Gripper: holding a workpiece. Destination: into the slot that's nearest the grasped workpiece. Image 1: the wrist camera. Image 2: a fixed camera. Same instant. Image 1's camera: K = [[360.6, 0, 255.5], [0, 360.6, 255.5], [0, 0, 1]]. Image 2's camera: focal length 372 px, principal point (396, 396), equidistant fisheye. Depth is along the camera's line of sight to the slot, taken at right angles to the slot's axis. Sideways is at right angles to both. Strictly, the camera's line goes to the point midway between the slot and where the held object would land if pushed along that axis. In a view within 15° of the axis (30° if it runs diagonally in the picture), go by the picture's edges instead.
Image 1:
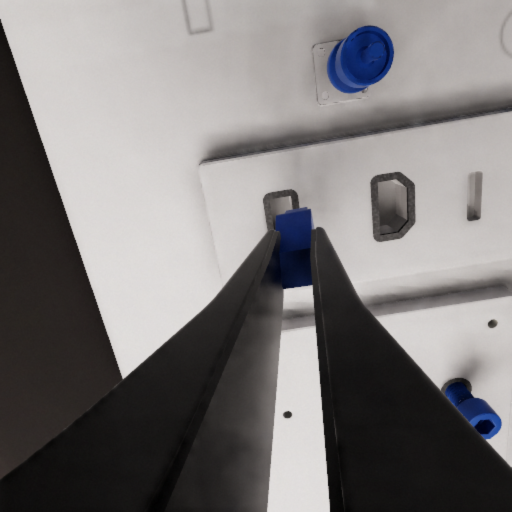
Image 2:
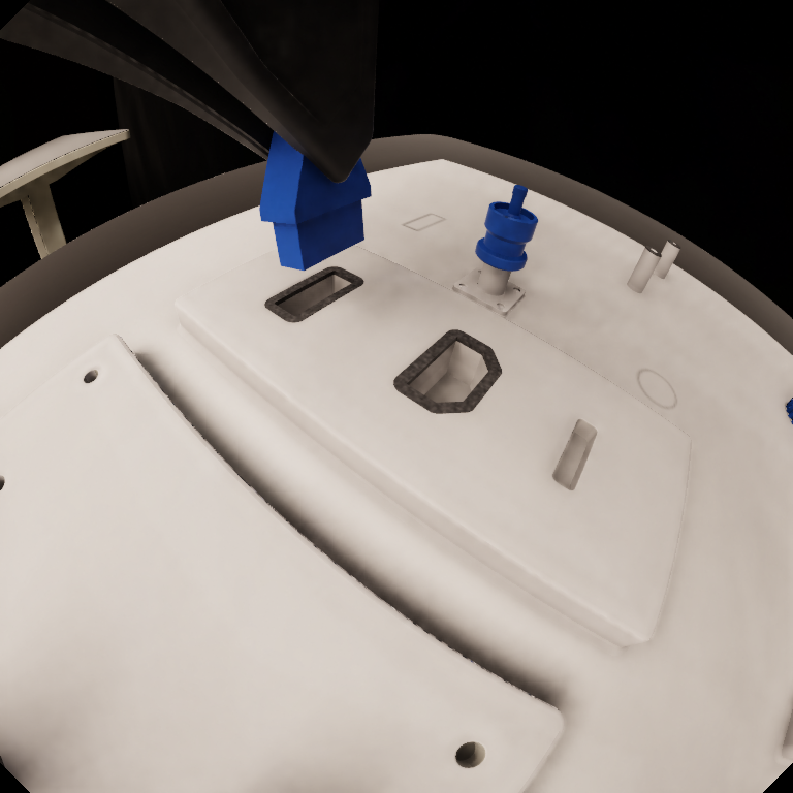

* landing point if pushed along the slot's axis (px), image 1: (296, 227)
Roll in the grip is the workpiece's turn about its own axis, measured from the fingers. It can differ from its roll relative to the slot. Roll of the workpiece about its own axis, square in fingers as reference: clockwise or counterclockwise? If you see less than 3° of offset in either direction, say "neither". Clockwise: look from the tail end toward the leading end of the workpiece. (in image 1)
counterclockwise
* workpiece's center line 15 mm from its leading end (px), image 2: (315, 180)
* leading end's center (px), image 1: (301, 237)
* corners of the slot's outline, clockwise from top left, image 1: (269, 199), (291, 195), (298, 250), (277, 253)
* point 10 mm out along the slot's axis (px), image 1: (287, 233)
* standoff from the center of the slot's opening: 12.5 mm
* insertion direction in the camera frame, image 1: [-0.02, -0.33, 0.95]
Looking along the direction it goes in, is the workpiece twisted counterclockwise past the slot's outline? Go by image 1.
Yes.
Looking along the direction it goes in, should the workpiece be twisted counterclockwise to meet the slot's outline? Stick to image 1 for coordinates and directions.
No.
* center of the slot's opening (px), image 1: (284, 225)
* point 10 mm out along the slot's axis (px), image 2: (315, 253)
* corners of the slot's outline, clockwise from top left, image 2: (273, 303), (334, 270), (356, 281), (294, 316)
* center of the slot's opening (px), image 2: (315, 291)
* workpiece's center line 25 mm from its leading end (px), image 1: (297, 267)
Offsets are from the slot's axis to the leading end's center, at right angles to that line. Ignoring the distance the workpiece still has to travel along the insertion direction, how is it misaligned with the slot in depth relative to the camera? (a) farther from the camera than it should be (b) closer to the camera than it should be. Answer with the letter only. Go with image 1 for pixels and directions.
a
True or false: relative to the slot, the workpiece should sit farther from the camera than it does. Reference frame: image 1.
False
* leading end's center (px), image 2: (324, 251)
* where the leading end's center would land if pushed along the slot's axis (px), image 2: (324, 300)
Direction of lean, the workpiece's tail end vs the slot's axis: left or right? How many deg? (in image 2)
left, 7°
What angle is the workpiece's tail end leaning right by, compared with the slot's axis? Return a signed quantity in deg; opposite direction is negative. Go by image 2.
-7
